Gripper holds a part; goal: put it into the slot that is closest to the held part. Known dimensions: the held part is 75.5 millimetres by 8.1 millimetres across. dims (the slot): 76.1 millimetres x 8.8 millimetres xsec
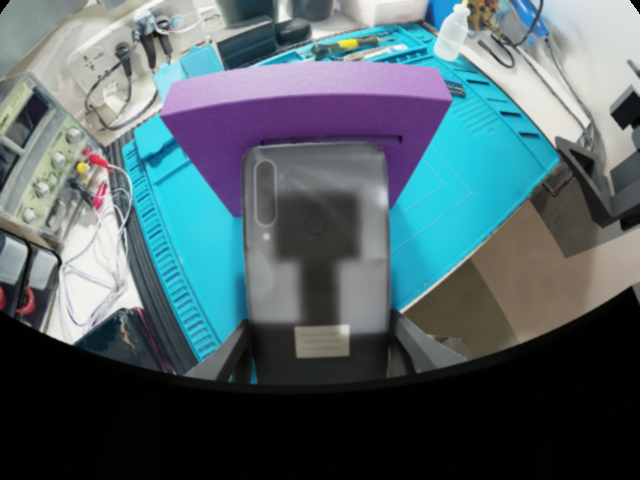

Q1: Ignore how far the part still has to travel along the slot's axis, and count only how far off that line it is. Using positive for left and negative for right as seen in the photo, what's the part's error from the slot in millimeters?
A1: +10.4 mm

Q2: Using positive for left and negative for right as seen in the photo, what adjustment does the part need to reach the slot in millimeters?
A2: -10.4 mm

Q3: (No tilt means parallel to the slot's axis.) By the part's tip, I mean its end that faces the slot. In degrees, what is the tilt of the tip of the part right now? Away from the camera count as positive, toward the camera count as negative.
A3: -20°

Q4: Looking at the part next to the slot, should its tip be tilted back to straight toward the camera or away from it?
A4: Its tip should be tilted back away from the camera.

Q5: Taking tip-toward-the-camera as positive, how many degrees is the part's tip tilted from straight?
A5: 20 degrees

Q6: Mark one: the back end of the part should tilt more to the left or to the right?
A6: right

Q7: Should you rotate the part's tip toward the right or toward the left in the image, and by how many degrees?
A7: Toward the left, 2°

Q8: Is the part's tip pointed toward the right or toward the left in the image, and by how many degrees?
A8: Toward the right, 2°
